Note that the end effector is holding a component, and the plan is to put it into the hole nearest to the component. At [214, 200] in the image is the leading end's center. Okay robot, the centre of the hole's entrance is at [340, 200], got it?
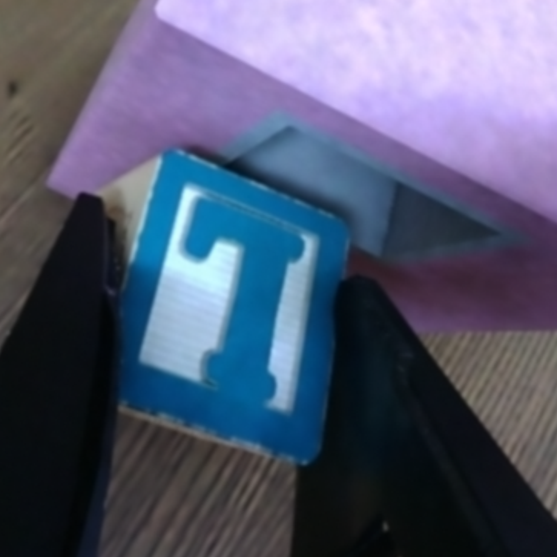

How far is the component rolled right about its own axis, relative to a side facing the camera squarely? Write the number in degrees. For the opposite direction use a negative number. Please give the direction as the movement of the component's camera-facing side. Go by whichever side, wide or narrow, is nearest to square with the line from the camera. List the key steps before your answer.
Across its leading end, its midline runs from [128, 165] to [296, 233]
Square to the camera, that would run from [123, 174] to [309, 226]
So it's rolled about 22° right
So: 22

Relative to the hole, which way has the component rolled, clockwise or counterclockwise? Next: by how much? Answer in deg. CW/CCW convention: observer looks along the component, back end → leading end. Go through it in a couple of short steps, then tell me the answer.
Across its leading end, its midline runs from [128, 165] to [296, 233]
Matched to the hole, that would run from [125, 167] to [301, 232]
So it's rolled about 7° clockwise
So: clockwise, 7°

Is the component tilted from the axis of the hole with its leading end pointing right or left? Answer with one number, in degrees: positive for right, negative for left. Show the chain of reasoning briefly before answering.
Leading end at [214, 200]
30 mm back along its center line: [161, 419]
If it were straight, that would be at [137, 409]
The difference has a component of 26.3 px right
At about 7.62 px/mm, that's 26.3 / 7.62 = 3.5 mm
Its back end leans asin(3.5 / 30) = 7° that way, so its leading end points left
So: -7

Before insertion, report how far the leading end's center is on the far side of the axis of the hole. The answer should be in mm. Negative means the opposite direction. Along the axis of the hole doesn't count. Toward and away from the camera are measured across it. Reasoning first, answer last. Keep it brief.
Leading end at [214, 200], hole at [340, 200]
Gap along the axis ≈ 4.6 mm
Pushed straight in, it lands at [224, 173]
Its miss has a component of 15.5 px away from the camera
Scale that way ≈ 2.17 px/mm
Offset = 15.5 / 2.17 = 7.1 mm
So: 7.1

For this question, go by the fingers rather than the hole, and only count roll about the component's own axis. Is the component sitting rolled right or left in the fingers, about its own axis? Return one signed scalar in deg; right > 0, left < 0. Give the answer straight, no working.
8

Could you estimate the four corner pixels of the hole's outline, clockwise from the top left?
[211, 173], [288, 124], [503, 234], [379, 257]

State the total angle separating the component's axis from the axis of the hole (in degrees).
7°
